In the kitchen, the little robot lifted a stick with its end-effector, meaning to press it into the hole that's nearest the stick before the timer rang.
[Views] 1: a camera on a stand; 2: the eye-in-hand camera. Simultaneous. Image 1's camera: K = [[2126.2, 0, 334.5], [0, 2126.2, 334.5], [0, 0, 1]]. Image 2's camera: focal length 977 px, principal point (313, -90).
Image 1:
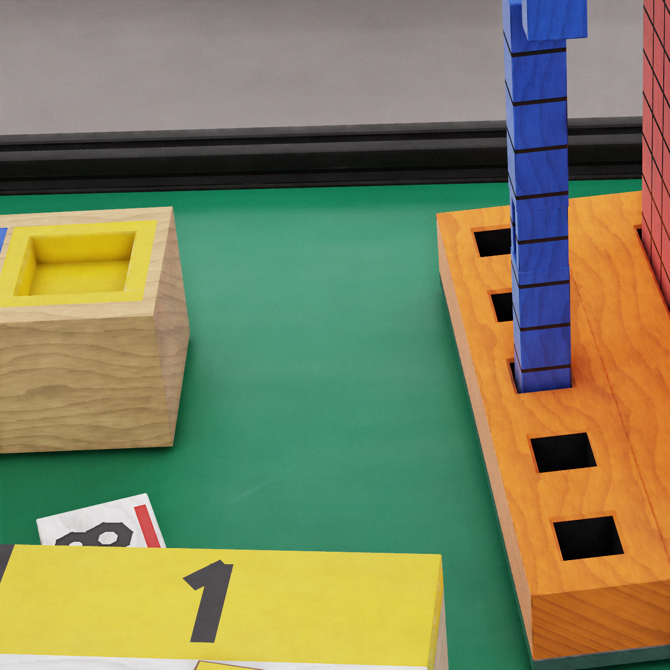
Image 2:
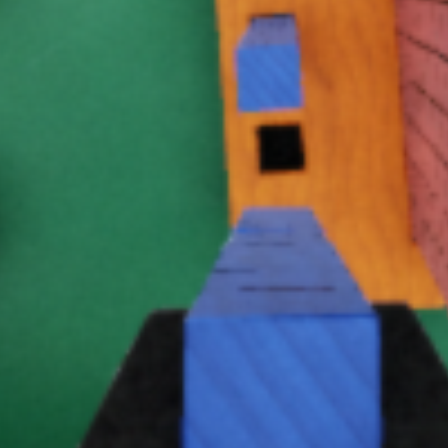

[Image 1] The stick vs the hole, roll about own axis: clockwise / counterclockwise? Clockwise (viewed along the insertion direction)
Clockwise
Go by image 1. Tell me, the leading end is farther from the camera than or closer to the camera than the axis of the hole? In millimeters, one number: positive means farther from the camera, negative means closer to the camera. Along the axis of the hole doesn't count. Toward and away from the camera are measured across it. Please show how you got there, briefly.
Leading end at (554, 31), hole at (563, 449)
Gap along the axis ≈ 122.8 mm
Pushed straight in, it lands at (562, 443)
Its miss has a component of 6.4 px farther from the camera
Scale that way ≈ 2.28 px/mm
Offset = 6.4 / 2.28 = 2.8 mm
=> 2.8
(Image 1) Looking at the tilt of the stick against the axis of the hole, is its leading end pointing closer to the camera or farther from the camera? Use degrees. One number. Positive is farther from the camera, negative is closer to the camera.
-10
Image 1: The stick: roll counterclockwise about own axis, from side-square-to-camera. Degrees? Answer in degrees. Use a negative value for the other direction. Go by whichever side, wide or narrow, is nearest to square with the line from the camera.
6
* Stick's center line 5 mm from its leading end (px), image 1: (554, 11)
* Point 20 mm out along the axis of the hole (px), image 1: (562, 389)
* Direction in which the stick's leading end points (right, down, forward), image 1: [0.07, 0.91, 0.41]
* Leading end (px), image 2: (277, 242)
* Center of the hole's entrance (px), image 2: (280, 148)
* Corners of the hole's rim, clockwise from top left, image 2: (254, 125), (303, 121), (306, 171), (257, 175)
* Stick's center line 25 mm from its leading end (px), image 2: (277, 254)
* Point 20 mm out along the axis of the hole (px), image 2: (280, 159)
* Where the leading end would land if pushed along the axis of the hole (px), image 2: (280, 139)
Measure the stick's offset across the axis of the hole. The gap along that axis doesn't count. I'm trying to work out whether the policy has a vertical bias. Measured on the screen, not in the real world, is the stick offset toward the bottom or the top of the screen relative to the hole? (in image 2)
Top
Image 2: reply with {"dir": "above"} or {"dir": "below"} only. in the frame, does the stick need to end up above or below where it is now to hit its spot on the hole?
{"dir": "below"}
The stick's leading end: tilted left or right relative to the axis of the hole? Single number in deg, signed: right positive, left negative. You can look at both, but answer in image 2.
-1
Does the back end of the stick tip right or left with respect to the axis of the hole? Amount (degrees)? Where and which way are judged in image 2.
1° right
